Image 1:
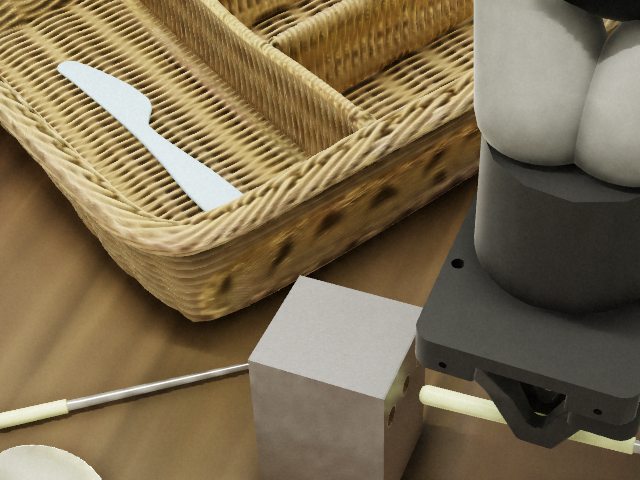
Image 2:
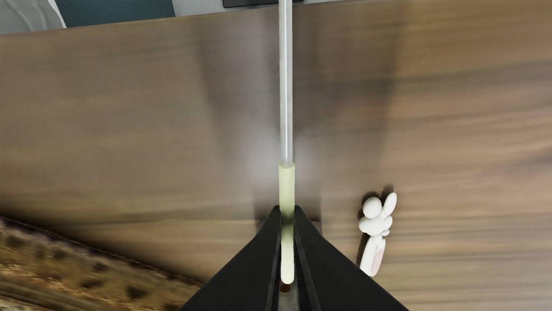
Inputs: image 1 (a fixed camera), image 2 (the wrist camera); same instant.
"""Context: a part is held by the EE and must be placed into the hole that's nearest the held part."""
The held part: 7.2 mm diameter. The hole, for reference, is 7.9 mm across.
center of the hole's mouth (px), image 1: (406, 385)
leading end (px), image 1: (420, 393)
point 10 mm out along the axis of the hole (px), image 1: (431, 392)
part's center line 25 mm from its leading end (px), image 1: (484, 409)
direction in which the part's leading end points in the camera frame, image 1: [-0.92, -0.19, 0.35]
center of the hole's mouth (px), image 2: (284, 286)
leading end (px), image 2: (287, 279)
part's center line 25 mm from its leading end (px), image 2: (287, 252)
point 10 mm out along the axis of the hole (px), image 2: (284, 275)
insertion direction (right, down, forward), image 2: [0.03, 0.88, 0.48]
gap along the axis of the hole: 6.4 mm
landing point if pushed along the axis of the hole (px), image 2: (287, 286)
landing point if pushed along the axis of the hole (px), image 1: (404, 388)
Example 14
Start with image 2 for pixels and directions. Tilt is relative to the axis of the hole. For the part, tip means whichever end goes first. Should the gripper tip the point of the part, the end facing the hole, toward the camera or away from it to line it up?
Toward the camera
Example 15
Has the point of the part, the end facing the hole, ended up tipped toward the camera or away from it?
Away from it
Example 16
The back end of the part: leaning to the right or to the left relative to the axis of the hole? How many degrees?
0 degrees
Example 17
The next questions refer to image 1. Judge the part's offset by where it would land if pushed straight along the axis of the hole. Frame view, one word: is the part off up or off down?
down
